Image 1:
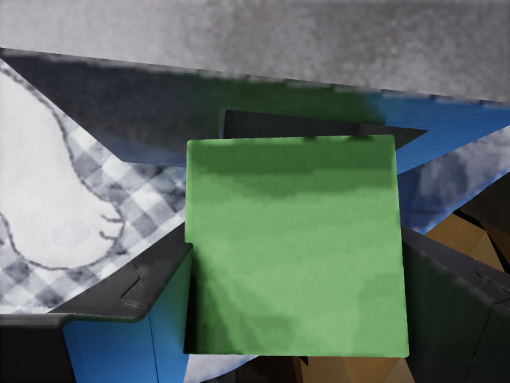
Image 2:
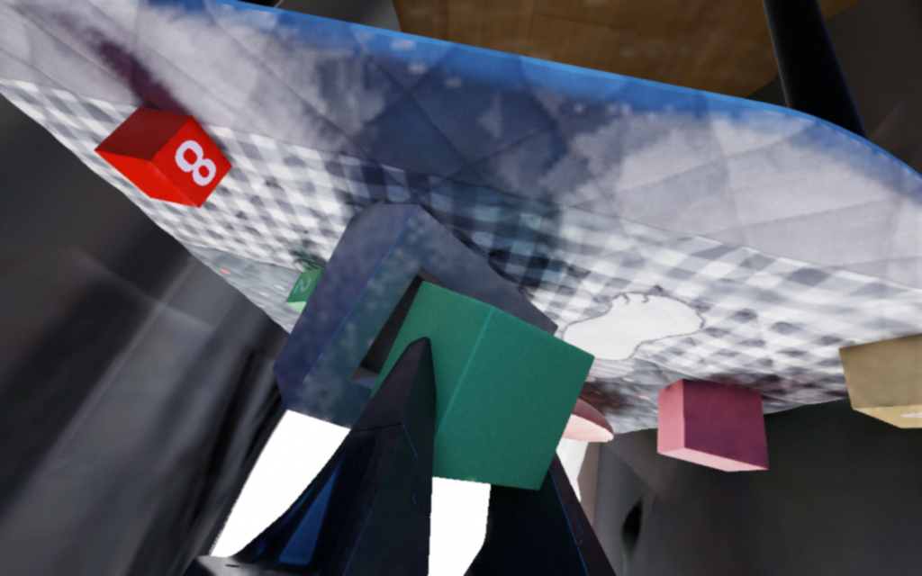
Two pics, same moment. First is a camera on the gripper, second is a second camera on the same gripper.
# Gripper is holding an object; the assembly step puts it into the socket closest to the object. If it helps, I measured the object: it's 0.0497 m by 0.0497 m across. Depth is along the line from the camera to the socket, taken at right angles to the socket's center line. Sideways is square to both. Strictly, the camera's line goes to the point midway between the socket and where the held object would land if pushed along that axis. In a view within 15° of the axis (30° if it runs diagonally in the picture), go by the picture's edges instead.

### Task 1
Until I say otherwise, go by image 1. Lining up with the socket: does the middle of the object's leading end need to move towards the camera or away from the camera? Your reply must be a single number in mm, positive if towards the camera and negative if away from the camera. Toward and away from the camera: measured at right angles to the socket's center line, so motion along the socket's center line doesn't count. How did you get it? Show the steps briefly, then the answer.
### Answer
Image 1: leading end at (287, 161), socket at (303, 148)
Image 2: leading end at (445, 355), socket at (432, 348)
Let g be the gap along the axis, d the offset away from image 1's camera, and s the offset to the right in image 1
s ≈ -4.6 mm
In image 1 it looks 4.1 mm out along the axis: 0.96 g + 0.28 d + 0.01 s = 4.1
In image 2 it looks -0.6 mm across the axis (down is positive): -0.97 d + 0.24 s = -0.6
Solving: g = 4.5 mm, d = -0.5 mm
Final answer: -0.5

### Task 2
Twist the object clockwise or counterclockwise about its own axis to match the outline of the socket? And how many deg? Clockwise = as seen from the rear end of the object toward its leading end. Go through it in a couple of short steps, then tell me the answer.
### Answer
Across its leading end, its midline runs from (206, 163) to (370, 159)
Matched to the socket, that would run from (205, 160) to (366, 162)
So it's rolled about 8° counterclockwise
Final answer: clockwise, 8°

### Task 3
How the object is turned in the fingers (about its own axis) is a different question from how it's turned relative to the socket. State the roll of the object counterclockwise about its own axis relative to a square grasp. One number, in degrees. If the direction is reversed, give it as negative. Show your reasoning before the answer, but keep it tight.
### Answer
Across its leading end, its midline runs from (206, 163) to (370, 159)
Square in the fingers, that would run from (205, 161) to (367, 161)
So it's rolled about 6° counterclockwise
Final answer: 6
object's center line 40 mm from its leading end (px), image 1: (290, 297)
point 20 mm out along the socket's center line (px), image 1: (299, 213)
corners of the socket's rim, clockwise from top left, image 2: (421, 266), (498, 322), (442, 418), (349, 380)
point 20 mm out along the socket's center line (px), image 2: (458, 365)
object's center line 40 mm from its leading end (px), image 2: (500, 395)
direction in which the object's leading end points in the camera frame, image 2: [-0.49, -0.16, 0.86]
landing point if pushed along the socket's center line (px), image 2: (440, 351)
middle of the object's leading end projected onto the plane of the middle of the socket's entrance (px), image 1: (288, 147)
